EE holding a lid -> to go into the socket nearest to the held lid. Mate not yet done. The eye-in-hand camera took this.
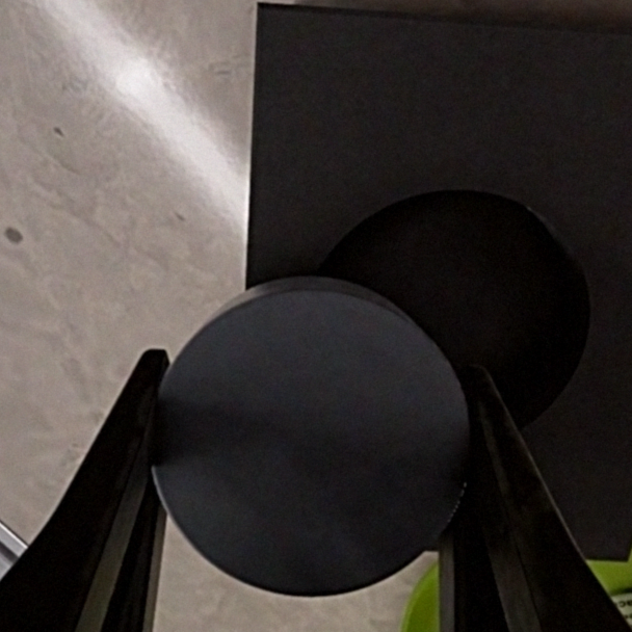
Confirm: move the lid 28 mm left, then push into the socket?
Not yet. That move goes the wrong way. Tilt the lid's tail end 3° left and 12° farther from the camera, pivoting on its leading end. Move the lid 28 mm right. Then push it straight in.
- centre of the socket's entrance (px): (444, 333)
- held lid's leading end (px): (308, 414)
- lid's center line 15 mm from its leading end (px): (309, 443)
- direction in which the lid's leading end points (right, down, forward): [0.02, -0.16, 0.99]
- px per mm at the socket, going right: 5.3
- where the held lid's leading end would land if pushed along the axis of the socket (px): (306, 377)
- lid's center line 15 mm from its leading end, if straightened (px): (310, 463)
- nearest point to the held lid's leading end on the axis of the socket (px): (463, 366)
